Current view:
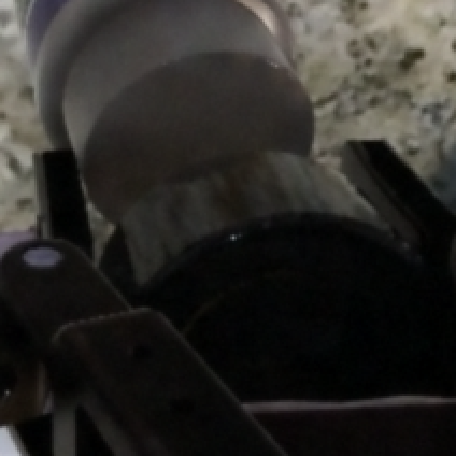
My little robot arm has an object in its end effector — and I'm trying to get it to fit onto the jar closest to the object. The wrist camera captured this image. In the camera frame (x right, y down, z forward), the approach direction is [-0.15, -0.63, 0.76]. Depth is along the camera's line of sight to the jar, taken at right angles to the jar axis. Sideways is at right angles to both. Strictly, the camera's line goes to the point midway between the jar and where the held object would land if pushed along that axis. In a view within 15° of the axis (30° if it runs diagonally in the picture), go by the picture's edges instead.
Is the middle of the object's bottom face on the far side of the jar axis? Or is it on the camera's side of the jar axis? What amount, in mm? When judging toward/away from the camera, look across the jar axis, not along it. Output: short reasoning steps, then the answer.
Leading end at (243, 291), jar at (199, 154)
Gap along the axis ≈ 24.3 mm
Pushed straight on, it lands at (198, 189)
Its miss has a component of 31.2 px away from the camera
Scale that way ≈ 4.52 px/mm
Offset = 31.2 / 4.52 = 6.9 mm
So: 6.9 mm to the far side
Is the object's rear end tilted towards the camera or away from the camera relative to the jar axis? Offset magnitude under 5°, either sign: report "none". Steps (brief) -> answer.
If it were straight, the object would be seen about 49° from end-on
It's seen about 33° from end-on
Its rear end leans 49 - 33 = 16° towards the camera, so its leading end points away from the camera
So: towards
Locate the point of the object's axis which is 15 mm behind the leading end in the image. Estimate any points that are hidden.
(270, 346)
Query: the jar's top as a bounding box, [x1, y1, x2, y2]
[82, 50, 316, 244]
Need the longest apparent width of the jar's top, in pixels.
241
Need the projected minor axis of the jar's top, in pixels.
179
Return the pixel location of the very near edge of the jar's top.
(159, 64)
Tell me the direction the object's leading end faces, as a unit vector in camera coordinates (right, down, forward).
[-0.05, -0.41, 0.91]
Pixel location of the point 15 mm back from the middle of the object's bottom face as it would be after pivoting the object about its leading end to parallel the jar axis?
(277, 368)
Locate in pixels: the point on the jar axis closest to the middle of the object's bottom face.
(246, 255)
